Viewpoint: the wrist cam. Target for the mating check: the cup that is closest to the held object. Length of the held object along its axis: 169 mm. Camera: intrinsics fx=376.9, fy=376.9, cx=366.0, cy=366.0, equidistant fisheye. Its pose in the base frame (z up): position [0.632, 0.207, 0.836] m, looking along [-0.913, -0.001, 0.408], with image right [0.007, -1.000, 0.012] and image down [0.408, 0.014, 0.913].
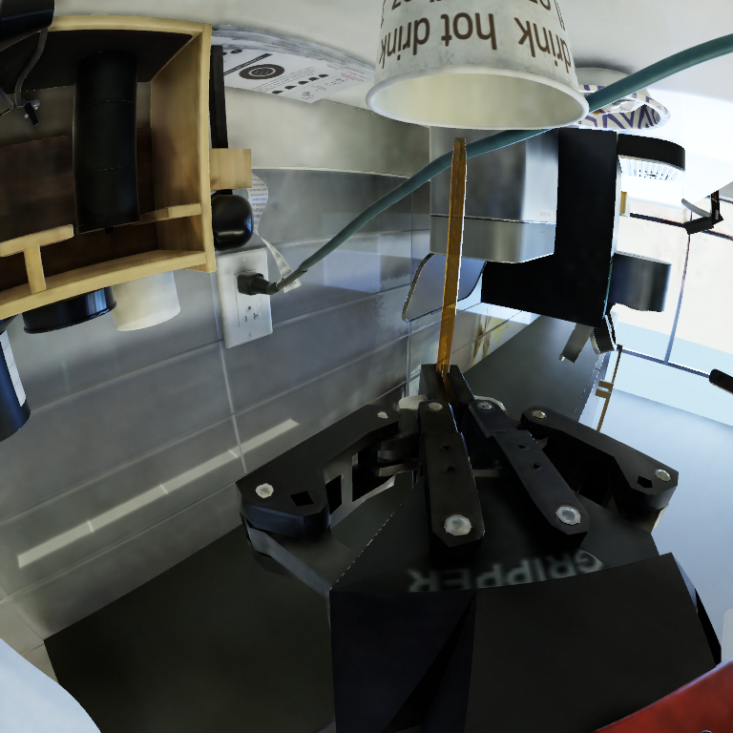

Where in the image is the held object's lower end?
(460, 138)
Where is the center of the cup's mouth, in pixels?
(477, 107)
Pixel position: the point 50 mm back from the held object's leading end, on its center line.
(452, 266)
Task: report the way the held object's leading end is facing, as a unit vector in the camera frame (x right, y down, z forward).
[0.02, -0.91, -0.41]
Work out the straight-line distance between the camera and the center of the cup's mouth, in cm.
16.5 cm
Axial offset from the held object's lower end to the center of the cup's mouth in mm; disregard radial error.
16 mm
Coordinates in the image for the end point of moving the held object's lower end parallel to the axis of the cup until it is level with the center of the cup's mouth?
(459, 98)
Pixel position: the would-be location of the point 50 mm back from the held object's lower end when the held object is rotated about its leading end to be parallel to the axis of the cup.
(457, 266)
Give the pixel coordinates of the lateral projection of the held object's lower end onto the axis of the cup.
(477, 144)
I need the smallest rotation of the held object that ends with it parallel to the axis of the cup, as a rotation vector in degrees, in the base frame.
[2, 0, 0]
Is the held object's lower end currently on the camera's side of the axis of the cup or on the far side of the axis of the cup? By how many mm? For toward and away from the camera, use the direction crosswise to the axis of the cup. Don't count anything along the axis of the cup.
Camera's side, 13 mm
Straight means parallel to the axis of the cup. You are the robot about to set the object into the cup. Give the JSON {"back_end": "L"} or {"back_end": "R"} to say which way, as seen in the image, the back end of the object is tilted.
{"back_end": "L"}
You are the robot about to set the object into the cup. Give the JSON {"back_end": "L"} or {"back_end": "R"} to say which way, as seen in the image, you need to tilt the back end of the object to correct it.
{"back_end": "R"}
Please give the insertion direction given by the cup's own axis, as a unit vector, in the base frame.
[0.00, 0.00, -1.00]
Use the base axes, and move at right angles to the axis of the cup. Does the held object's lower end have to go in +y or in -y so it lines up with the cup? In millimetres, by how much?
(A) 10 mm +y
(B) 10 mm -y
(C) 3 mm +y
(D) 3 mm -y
B
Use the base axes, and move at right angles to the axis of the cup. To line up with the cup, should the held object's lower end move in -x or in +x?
-x
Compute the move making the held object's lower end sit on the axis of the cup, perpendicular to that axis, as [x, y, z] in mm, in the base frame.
[-10.4, -9.9, 0.0]
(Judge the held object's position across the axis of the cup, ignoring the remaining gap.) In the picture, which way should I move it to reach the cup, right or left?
right
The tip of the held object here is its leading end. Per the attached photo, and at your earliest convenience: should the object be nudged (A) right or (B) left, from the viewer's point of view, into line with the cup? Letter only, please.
A
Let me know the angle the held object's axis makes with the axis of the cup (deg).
2°
